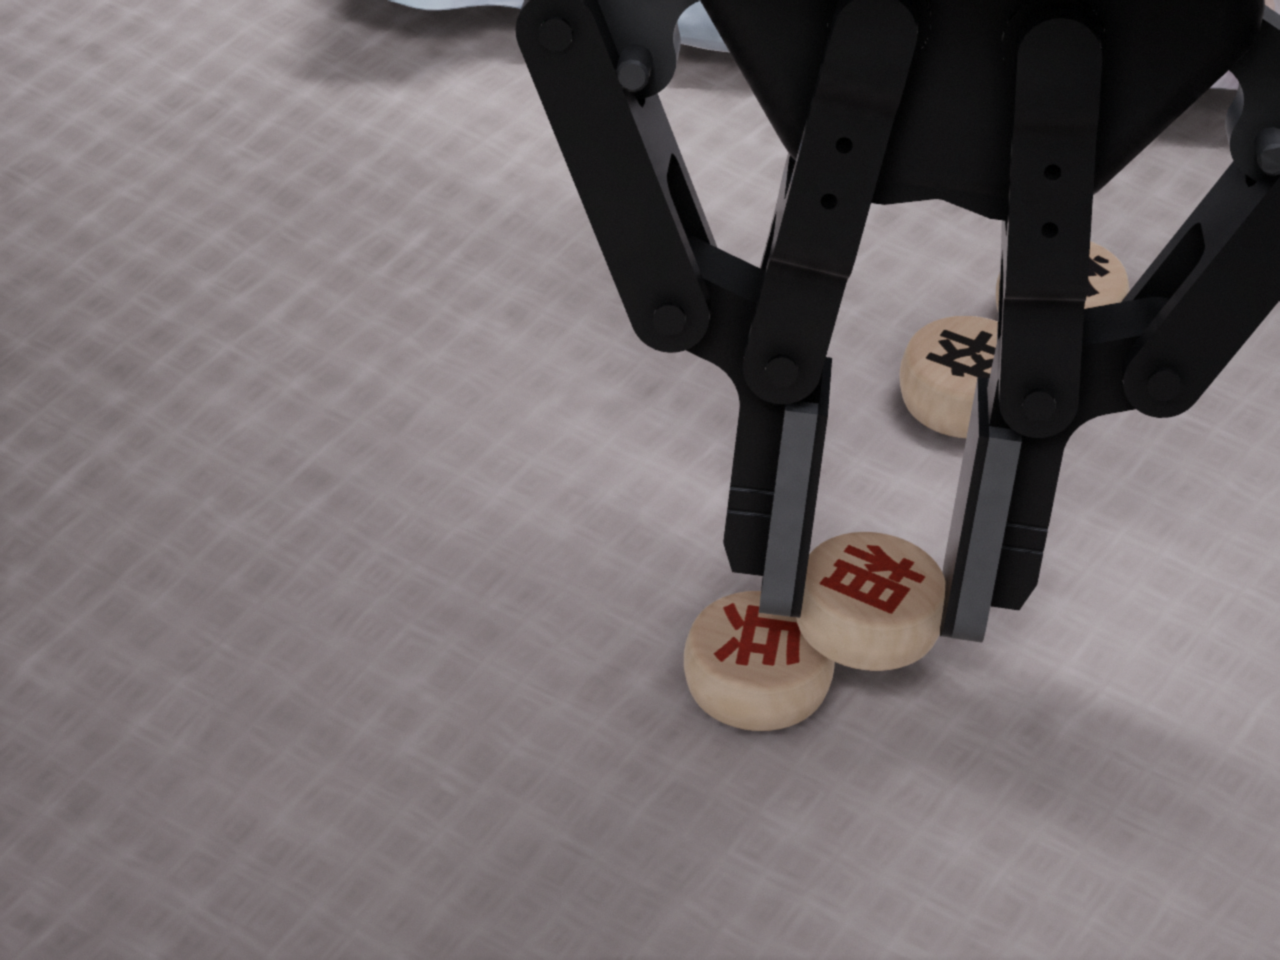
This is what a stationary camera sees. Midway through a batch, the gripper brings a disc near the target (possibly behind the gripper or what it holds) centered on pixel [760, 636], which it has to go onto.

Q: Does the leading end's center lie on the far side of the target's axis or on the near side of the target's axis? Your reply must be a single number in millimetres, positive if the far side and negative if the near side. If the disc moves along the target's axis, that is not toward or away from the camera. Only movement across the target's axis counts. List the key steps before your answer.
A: Leading end at [866, 625], target at [760, 636]
Gap along the axis ≈ 2.7 mm
Pushed straight on, it lands at [865, 637]
Its miss has a component of 9.3 px to the far side
Scale that way ≈ 4.35 px/mm
Offset = 9.3 / 4.35 = 2.1 mm
Answer: 2.1
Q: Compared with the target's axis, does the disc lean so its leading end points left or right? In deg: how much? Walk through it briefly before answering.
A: Leading end at [866, 625]
10 mm back along its center line: [874, 579]
If it were straight, that would be at [871, 581]
The difference has a component of 3.1 px right
At about 6.26 px/mm, that's 3.1 / 6.26 = 0.5 mm
Its back end leans asin(0.5 / 10) = 3° that way, so its leading end points left
Answer: left, 3°
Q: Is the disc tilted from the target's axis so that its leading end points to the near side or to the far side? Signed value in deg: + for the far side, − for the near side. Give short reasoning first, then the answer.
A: Leading end at [866, 625]
10 mm back along its center line: [874, 579]
If it were straight, that would be at [871, 581]
The difference has a component of 2.2 px to the far side
At about 4.33 px/mm, that's 2.2 / 4.33 = 0.5 mm
Its back end leans asin(0.5 / 10) = 3° that way, so its leading end points to the near side
Answer: -3
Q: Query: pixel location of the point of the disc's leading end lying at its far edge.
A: [869, 578]
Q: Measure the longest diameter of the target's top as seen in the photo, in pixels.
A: 142 px
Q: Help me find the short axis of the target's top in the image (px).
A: 100 px
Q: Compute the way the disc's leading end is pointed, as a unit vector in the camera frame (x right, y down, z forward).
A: [-0.08, 0.77, 0.64]
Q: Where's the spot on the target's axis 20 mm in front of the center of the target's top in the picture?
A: [767, 547]
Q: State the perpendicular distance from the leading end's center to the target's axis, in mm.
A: 17.0 mm
